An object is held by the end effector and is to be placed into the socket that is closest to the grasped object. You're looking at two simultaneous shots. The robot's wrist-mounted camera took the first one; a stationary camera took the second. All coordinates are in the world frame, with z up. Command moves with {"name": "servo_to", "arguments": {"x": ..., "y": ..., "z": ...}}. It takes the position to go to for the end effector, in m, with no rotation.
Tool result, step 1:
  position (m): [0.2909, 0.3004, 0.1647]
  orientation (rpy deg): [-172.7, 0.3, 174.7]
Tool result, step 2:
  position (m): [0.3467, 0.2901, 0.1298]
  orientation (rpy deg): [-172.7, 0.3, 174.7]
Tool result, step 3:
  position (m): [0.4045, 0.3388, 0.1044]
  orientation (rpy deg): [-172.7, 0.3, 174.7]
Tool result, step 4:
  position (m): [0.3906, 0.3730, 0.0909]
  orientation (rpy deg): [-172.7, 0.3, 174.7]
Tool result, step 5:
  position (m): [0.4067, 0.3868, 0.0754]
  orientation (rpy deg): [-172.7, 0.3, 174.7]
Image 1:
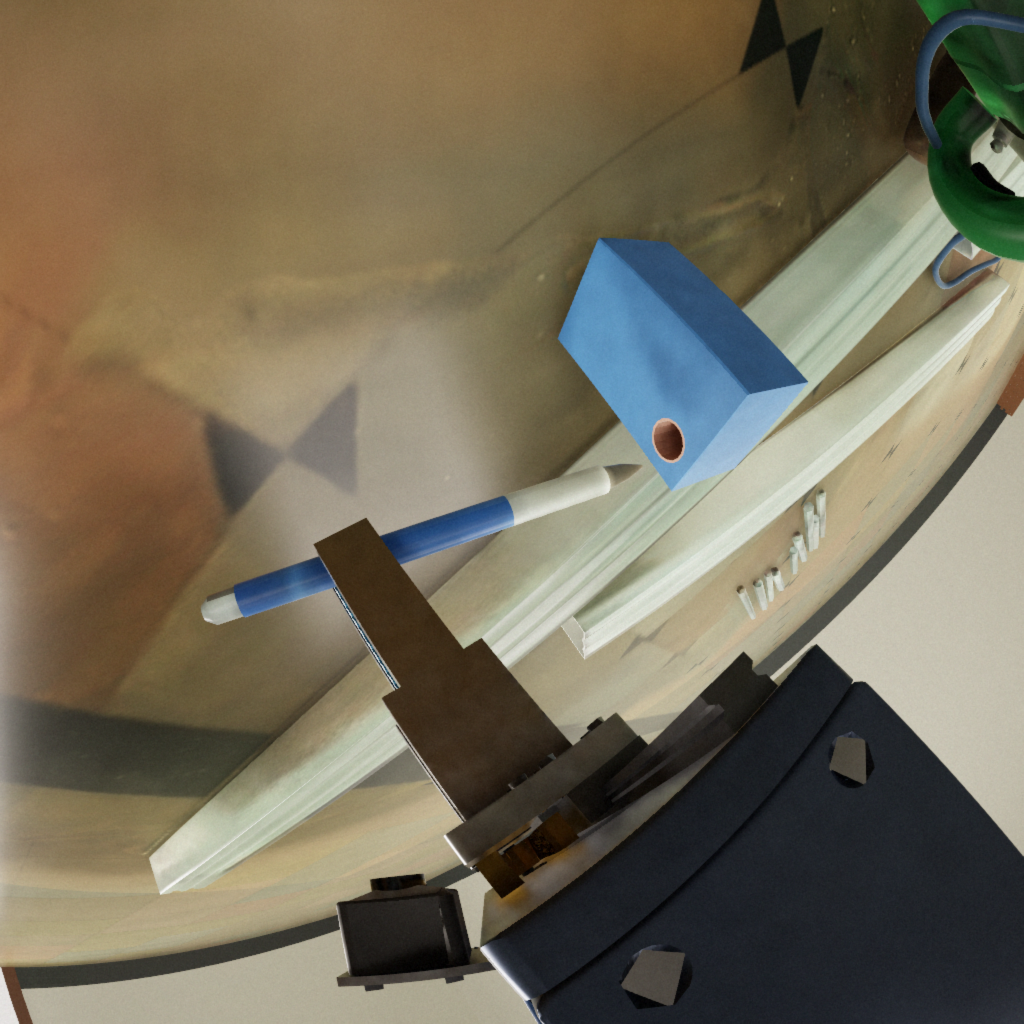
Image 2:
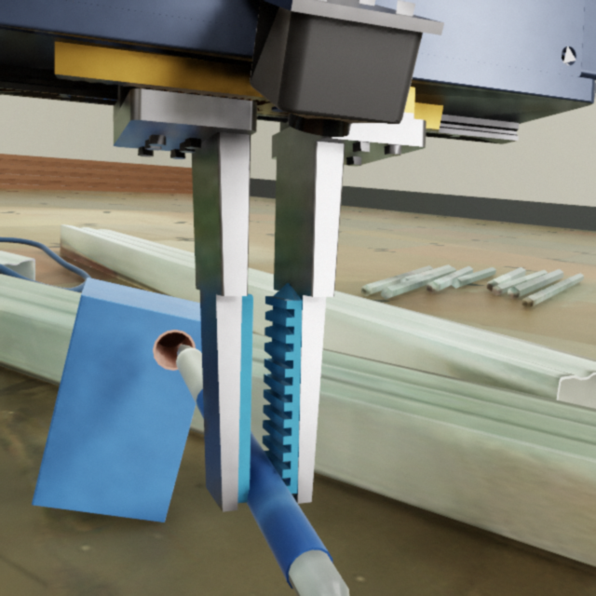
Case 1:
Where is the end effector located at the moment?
[0.4067, 0.3868, 0.0754]
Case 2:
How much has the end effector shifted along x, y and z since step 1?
[0.1158, 0.0864, -0.0893]
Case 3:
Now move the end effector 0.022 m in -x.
{"name": "servo_to", "arguments": {"x": 0.3847, "y": 0.3868, "z": 0.0754}}
